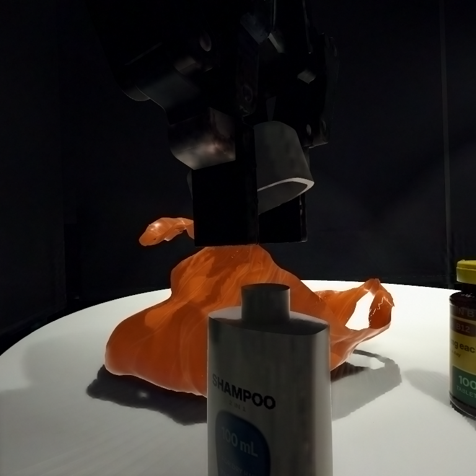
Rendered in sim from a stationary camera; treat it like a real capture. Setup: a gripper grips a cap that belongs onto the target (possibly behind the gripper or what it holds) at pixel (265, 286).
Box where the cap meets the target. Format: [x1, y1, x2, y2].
[160, 140, 350, 330]
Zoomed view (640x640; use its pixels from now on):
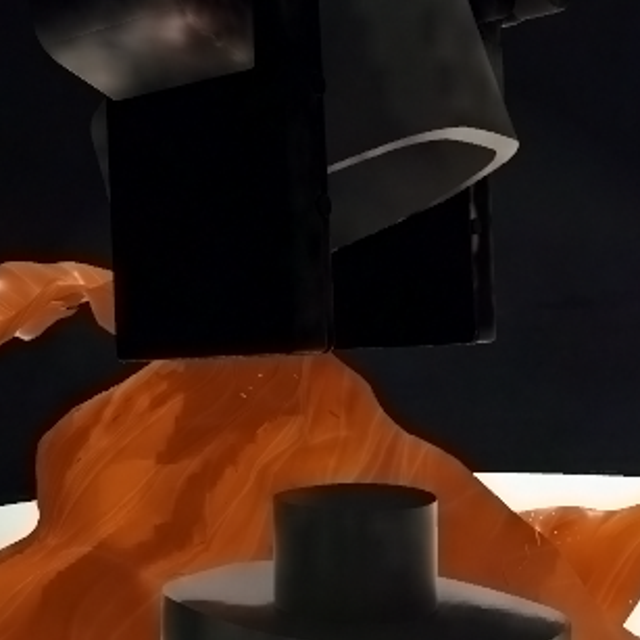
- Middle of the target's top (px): (354, 494)
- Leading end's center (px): (316, 224)
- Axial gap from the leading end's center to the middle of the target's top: 29.4 mm
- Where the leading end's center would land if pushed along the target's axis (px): (315, 495)
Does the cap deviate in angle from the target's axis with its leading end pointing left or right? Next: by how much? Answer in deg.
Right, 17°
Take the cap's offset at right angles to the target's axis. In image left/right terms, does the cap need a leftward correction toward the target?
No
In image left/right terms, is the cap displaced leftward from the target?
Yes
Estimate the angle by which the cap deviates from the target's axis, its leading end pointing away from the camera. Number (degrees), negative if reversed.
-10
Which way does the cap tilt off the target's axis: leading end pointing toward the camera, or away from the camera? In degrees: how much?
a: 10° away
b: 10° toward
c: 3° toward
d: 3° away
b
